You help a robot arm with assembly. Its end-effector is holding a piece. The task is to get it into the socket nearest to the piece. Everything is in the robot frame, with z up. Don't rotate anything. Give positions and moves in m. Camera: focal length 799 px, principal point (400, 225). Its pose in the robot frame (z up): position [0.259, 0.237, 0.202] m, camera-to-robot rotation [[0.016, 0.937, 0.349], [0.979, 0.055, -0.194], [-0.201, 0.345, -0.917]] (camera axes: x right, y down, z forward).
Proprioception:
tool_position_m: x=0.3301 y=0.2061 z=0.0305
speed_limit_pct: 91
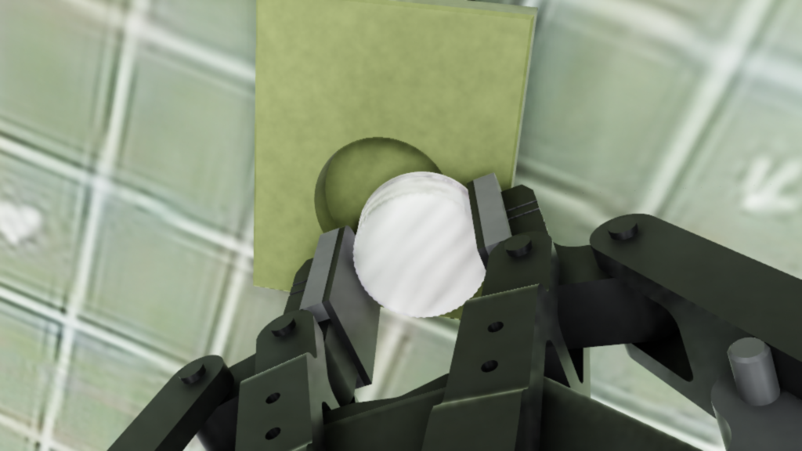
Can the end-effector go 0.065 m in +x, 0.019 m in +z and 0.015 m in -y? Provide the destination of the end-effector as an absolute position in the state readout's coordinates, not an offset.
x=0.3951 y=0.1911 z=0.0495
